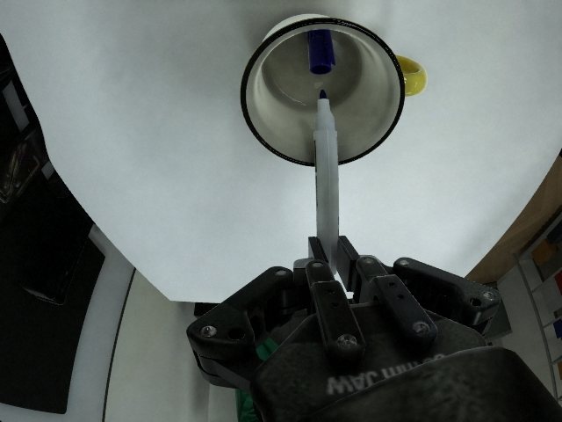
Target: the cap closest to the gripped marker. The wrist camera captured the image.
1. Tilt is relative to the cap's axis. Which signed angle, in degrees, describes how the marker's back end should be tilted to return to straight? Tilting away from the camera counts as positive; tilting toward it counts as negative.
-7°
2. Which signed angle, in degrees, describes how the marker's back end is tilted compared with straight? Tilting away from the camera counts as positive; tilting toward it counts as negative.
+7°
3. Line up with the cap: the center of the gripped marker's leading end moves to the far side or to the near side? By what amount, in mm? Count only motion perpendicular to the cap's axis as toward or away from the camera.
7.8 mm to the far side
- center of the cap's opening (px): (320, 69)
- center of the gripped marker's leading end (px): (322, 89)
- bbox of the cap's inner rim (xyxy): [311, 65, 330, 74]
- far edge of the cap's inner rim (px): (321, 74)
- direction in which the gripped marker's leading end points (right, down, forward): [-0.04, -0.99, -0.15]
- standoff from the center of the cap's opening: 19.7 mm
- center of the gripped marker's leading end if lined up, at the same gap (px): (322, 94)
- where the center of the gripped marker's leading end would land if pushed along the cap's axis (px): (320, 64)
